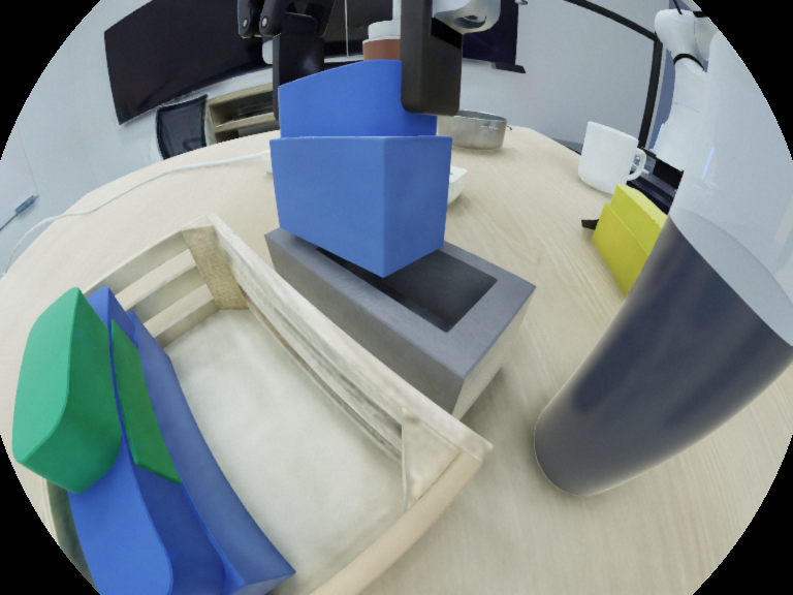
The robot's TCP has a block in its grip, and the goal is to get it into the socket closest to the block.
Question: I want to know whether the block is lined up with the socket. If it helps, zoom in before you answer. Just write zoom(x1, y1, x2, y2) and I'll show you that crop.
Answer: zoom(120, 40, 570, 490)
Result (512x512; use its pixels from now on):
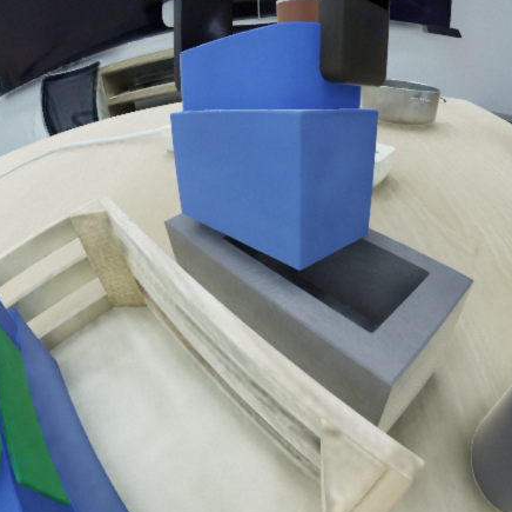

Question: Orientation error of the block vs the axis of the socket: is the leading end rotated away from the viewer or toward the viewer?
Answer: toward

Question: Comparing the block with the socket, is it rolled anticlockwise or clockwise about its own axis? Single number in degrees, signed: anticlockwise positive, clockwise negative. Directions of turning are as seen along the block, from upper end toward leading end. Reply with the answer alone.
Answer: 1

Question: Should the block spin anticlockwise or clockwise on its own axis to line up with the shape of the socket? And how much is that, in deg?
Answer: clockwise, 1°

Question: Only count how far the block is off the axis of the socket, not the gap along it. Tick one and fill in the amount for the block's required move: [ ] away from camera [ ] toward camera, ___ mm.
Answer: Toward camera, 12.0 mm

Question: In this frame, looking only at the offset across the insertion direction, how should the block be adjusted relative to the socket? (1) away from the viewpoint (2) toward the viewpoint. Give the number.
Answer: 2
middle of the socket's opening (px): (319, 252)
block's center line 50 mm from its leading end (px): (259, 66)
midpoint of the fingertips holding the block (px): (264, 97)
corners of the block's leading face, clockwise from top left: (181, 213), (244, 192), (369, 233), (299, 270)
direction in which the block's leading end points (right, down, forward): [-0.02, 0.82, 0.57]
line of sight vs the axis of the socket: 54°
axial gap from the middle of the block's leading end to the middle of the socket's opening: 6.1 mm
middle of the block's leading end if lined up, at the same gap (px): (319, 236)
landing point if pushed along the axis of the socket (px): (266, 235)
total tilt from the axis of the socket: 9°
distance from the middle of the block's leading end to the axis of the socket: 21.0 mm
